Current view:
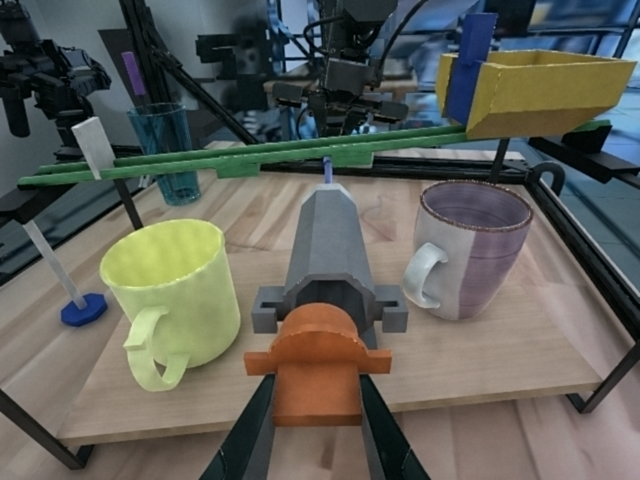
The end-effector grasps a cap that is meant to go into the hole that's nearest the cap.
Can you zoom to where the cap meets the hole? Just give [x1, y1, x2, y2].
[230, 170, 490, 430]
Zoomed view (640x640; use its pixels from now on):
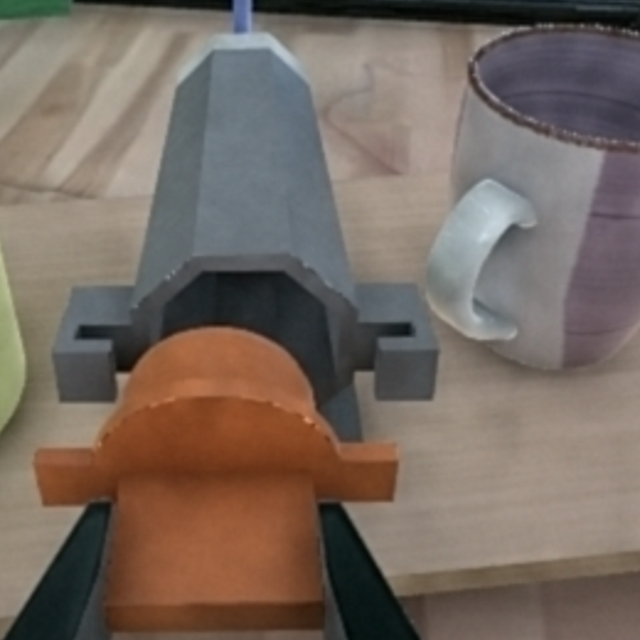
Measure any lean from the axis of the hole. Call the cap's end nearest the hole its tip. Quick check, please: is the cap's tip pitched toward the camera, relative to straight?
Yes
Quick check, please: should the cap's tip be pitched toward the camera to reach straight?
No
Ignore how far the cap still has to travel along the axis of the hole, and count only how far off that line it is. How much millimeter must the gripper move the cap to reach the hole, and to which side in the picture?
5.5 mm to the right
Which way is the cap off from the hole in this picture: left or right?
left
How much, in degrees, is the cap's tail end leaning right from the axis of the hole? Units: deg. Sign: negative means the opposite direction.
1
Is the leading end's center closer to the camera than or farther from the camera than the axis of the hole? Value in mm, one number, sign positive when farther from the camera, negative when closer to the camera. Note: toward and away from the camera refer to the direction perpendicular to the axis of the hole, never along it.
3.0
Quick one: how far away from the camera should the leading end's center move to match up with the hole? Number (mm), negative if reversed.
-3.0
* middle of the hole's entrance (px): [244, 348]
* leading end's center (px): [217, 392]
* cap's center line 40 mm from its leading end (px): [215, 580]
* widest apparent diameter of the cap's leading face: 178 px
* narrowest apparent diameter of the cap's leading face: 126 px
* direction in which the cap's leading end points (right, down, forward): [0.01, -0.52, 0.86]
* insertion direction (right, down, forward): [0.02, -0.45, 0.89]
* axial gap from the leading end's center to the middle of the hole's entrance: 10.1 mm
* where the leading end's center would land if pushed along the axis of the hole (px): [218, 359]
